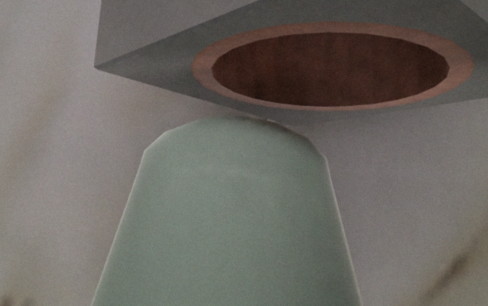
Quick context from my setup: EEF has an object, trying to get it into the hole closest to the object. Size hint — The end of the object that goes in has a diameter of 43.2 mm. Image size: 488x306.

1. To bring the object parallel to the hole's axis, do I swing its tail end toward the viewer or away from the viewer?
Toward

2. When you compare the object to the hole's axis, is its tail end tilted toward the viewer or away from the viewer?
Away

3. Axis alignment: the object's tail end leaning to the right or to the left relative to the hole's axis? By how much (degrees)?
Left, 1.1°

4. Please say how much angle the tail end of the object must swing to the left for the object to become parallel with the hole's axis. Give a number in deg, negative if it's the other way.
-1.1

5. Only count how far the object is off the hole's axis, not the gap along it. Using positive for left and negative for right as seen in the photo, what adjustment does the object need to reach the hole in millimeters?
-16.4 mm
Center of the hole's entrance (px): (325,77)
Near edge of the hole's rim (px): (338,32)
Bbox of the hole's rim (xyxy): [211, 32, 450, 106]
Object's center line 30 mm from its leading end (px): (229,275)
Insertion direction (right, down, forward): [0.05, -0.97, 0.22]
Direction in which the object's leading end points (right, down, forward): [0.06, -1.00, 0.04]
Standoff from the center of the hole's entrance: 8.5 mm
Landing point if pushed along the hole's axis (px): (240,73)
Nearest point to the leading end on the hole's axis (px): (324,120)
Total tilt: 10.3°
